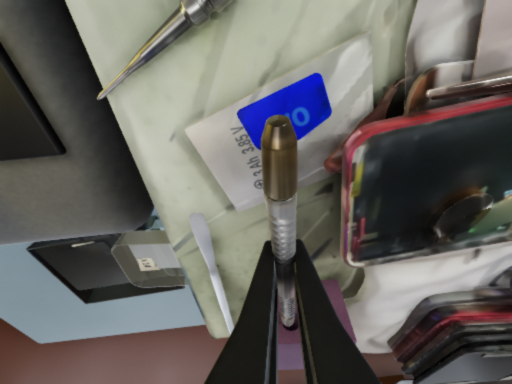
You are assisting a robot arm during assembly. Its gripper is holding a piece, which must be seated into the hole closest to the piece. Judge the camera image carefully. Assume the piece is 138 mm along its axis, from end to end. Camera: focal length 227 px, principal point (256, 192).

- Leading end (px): (288, 321)
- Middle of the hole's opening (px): (290, 320)
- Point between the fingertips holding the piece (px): (283, 247)
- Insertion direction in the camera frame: [0.13, 0.80, 0.58]
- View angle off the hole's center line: 24 deg
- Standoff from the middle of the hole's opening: 2.9 mm
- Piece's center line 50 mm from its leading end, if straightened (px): (283, 273)
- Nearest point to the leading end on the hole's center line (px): (290, 318)
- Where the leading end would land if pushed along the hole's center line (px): (288, 323)

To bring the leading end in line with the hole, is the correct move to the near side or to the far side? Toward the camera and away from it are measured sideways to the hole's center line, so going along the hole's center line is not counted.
Far side

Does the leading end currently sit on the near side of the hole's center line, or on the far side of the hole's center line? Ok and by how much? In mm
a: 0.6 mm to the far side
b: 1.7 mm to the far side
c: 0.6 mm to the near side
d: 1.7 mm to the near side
d

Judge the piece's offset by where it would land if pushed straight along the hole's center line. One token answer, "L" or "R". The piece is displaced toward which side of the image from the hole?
L

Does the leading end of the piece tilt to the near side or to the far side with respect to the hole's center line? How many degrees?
Far side, 11 deg

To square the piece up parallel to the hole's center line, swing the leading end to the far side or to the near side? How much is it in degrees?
Near side, 11 deg

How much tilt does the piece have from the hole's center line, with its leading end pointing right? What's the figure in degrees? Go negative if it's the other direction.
-1
